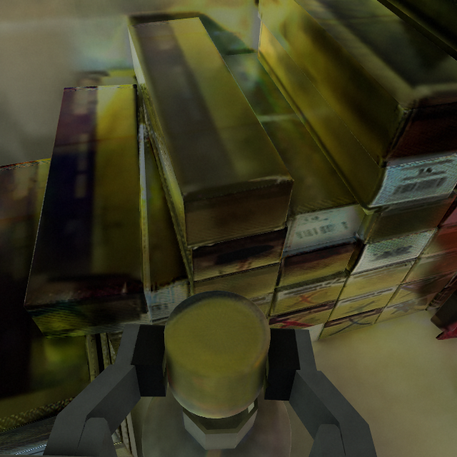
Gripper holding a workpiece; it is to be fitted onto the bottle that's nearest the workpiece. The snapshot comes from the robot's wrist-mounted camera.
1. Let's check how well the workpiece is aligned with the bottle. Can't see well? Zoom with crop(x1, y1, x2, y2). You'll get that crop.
crop(160, 257, 360, 457)
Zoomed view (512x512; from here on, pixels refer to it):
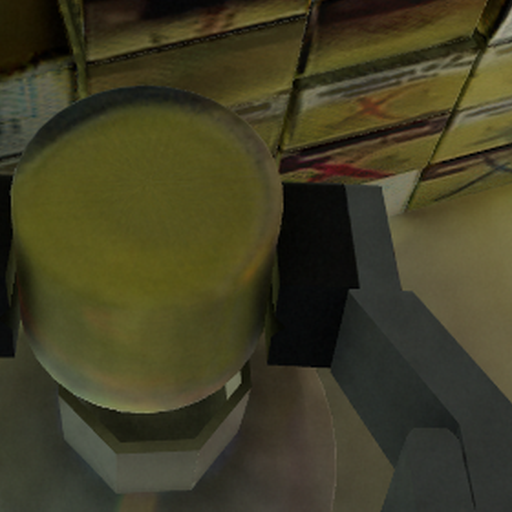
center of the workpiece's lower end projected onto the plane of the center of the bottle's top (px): (142, 315)
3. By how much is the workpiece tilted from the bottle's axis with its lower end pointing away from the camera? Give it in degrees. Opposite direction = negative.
-10.5
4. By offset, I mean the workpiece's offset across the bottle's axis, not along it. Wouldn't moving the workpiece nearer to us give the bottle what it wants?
Yes
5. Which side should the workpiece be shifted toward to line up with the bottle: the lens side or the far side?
the lens side
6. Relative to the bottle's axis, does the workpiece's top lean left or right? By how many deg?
left, 0.7°
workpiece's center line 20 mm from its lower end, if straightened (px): (146, 232)
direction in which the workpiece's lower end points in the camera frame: [-0.04, 0.78, 0.62]
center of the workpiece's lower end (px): (143, 295)
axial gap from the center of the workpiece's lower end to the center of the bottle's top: 7 mm
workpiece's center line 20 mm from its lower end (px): (146, 205)
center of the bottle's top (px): (153, 350)
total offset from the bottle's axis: 5 mm
